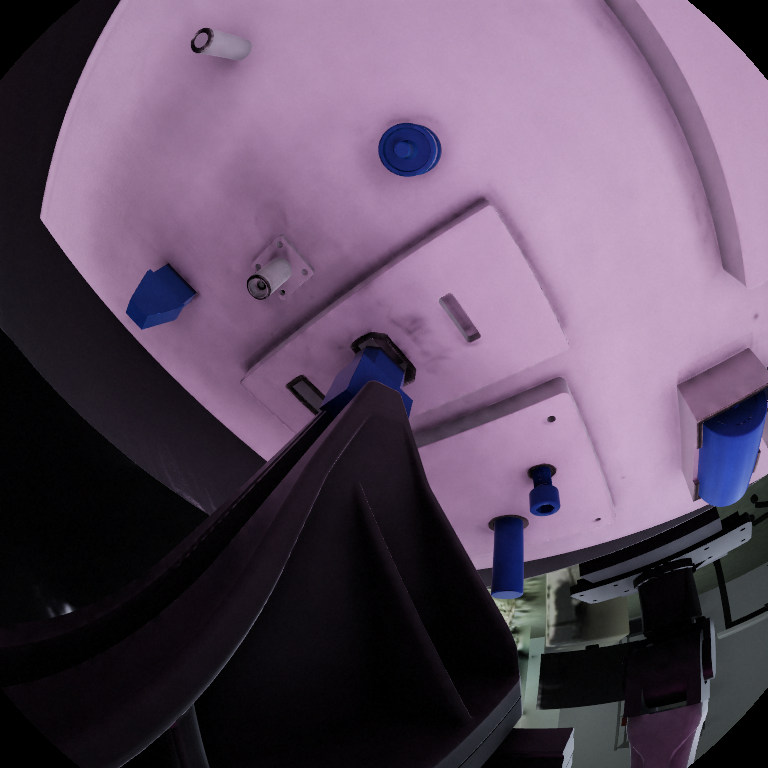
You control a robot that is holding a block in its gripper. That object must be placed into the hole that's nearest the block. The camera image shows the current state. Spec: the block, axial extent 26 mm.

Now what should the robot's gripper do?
It's lined up and straight, so push it straight in.
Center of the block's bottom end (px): (383, 365)
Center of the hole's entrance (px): (385, 359)
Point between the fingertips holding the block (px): (362, 397)
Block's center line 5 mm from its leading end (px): (379, 375)
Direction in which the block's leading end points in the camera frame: [0.22, -0.62, 0.75]
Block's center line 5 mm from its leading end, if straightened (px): (380, 375)
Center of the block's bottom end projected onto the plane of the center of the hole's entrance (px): (385, 360)
